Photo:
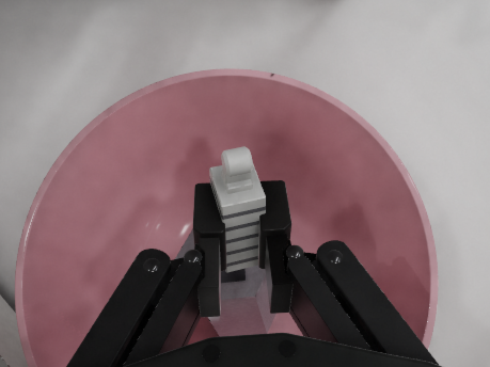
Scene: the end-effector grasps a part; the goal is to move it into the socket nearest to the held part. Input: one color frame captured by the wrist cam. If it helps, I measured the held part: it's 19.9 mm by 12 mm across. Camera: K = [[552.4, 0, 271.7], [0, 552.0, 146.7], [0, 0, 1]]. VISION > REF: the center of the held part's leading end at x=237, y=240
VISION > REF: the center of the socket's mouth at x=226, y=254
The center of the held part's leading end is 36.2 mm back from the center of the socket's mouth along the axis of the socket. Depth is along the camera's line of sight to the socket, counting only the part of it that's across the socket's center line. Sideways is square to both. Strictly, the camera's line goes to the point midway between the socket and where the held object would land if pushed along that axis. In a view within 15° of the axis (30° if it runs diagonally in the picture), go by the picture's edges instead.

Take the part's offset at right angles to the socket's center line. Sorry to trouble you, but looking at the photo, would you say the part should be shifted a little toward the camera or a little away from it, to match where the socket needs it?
away

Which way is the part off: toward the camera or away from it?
Toward the camera, 13.7 mm.

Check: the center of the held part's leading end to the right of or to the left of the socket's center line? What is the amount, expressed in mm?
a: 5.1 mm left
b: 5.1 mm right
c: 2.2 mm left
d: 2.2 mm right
b

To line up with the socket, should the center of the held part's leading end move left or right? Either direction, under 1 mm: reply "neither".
left

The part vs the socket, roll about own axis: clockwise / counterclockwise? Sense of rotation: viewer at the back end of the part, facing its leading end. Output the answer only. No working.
counterclockwise

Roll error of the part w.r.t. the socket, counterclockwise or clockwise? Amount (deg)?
counterclockwise, 13°

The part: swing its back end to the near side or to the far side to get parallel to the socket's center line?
near side

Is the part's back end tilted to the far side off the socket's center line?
yes

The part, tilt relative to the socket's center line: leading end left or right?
left

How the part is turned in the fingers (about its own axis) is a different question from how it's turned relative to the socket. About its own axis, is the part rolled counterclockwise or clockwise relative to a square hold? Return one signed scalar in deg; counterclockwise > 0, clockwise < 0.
13

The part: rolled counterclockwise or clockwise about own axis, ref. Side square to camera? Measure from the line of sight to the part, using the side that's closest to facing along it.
counterclockwise
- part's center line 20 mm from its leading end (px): x=237, y=200
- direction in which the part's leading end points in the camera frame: [-0.04, 0.69, 0.73]
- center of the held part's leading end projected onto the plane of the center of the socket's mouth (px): x=250, y=283
